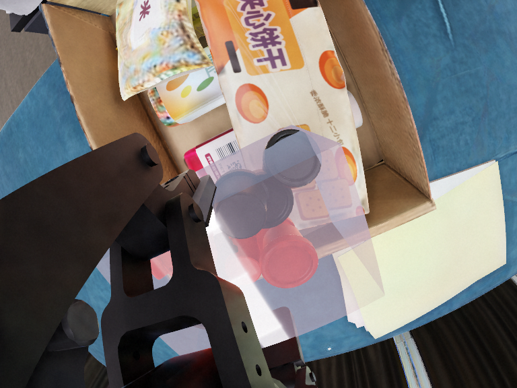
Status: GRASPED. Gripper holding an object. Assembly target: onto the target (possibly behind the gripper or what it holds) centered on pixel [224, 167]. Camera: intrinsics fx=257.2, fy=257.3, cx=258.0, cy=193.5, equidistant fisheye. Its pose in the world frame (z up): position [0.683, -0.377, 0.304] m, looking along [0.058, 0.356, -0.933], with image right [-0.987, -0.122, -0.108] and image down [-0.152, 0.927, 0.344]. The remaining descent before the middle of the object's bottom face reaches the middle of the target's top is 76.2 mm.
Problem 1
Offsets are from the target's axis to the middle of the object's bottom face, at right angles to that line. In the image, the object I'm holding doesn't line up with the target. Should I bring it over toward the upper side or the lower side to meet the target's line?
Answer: upper
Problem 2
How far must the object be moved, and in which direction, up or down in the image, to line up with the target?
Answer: 10.4 mm up
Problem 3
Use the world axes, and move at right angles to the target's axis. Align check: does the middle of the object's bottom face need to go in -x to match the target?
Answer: No
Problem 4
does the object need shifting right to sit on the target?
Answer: no
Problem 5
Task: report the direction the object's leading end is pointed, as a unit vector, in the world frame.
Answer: [0.18, 0.04, -0.98]
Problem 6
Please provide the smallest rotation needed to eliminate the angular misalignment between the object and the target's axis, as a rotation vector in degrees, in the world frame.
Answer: [-2, 10, 0]
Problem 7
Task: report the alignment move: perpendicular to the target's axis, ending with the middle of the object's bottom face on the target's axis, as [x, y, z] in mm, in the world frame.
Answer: [32.7, -6.5, 0.0]
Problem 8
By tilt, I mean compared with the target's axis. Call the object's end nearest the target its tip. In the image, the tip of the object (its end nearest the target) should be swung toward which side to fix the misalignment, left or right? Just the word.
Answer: right
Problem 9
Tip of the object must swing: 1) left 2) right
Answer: 2
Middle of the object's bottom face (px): [243, 210]
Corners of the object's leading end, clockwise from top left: [150, 196], [291, 124], [331, 222], [206, 278]
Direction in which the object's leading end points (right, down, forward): [-0.07, -0.33, 0.94]
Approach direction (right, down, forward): [0.11, -0.34, 0.93]
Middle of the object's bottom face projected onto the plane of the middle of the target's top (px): [256, 178]
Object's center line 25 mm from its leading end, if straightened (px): [237, 226]
